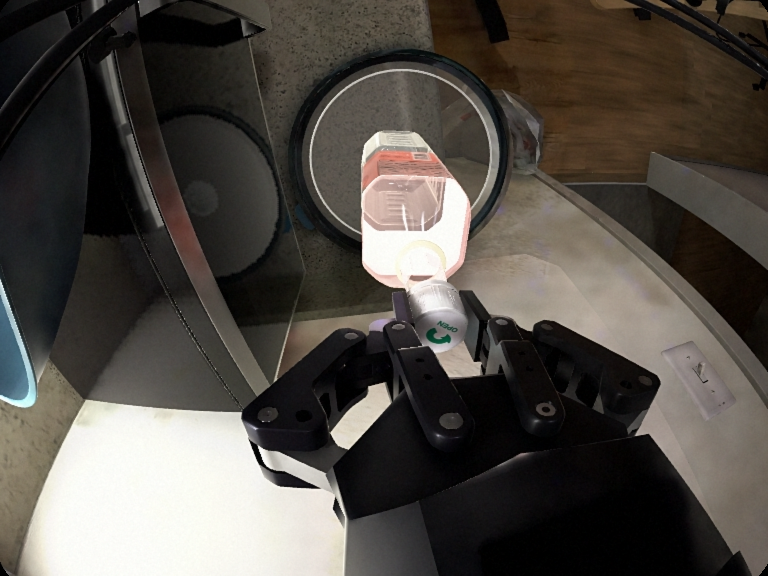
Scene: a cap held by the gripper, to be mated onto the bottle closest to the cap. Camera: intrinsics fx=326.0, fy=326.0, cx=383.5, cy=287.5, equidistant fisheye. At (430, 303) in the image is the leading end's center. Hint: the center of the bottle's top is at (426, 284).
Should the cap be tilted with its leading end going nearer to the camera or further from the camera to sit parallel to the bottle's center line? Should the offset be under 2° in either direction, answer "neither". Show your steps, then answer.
Leading end at (430, 303)
20 mm back along its center line: (436, 328)
If it were straight, that would be at (436, 328)
The difference has a component of 0.0 px nearer to the camera
At about 1.48 px/mm, that's 0.0 / 1.48 = 0.0 mm
Its rear end leans asin(0.0 / 20) = 0° that way
Answer: neither
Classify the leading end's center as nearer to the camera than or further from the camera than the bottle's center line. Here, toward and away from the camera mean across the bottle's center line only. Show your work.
Leading end at (430, 303), bottle at (426, 284)
Gap along the axis ≈ 12.3 mm
Pushed straight on, it lands at (427, 289)
Its miss has a component of 5.8 px further from the camera
Scale that way ≈ 1.44 px/mm
Offset = 5.8 / 1.44 = 4.0 mm
Answer: further
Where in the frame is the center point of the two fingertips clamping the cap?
(431, 308)
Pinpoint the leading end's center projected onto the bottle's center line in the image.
(429, 297)
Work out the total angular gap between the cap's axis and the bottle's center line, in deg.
1°
